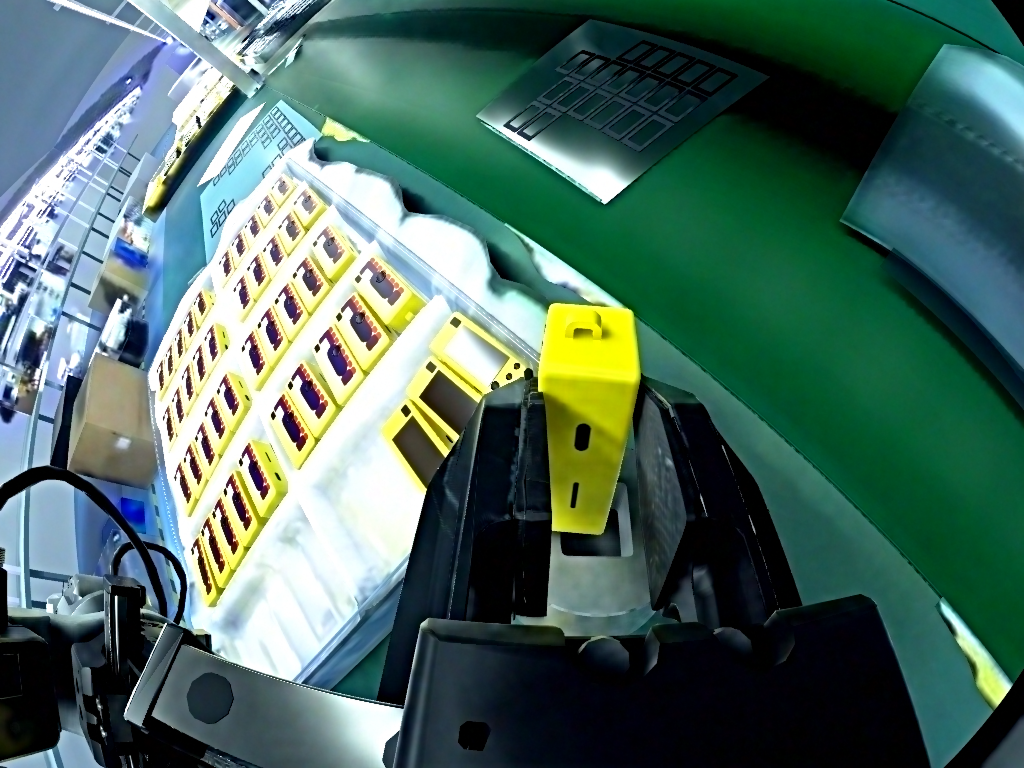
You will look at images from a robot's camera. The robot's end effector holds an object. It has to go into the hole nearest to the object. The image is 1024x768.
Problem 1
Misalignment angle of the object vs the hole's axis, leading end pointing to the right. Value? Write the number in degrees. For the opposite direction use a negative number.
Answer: 1

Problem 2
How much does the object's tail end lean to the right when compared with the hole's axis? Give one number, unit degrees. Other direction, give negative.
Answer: -1

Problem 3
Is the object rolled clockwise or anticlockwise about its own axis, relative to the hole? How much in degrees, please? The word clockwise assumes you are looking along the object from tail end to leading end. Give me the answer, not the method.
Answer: 5° clockwise

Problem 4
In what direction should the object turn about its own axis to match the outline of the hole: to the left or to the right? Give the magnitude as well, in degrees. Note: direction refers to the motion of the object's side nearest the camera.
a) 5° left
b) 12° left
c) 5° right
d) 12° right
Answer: c

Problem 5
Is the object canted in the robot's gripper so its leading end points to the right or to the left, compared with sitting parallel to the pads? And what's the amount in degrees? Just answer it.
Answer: 0°

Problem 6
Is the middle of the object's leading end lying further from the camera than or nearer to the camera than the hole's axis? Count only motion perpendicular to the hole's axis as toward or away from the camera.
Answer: Further

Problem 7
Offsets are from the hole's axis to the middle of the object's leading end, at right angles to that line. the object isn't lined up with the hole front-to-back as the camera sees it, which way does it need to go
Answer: forward, toward the camera

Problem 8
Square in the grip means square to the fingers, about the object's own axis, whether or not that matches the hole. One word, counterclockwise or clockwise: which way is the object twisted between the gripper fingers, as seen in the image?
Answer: clockwise

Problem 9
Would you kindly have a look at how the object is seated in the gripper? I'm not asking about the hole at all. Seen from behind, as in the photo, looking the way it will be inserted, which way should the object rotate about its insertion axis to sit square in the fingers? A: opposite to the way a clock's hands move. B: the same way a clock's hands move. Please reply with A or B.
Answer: A

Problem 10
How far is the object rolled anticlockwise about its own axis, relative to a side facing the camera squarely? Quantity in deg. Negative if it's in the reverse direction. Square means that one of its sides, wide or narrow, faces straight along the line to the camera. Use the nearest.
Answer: 2
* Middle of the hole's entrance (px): (595, 517)
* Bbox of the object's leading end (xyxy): [534, 464, 605, 537]
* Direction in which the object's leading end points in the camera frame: [0.03, 0.75, 0.66]
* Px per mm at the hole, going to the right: 3.3
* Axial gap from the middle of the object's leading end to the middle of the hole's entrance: 1.4 mm
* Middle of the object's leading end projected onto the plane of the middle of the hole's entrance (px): (571, 501)
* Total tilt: 1°
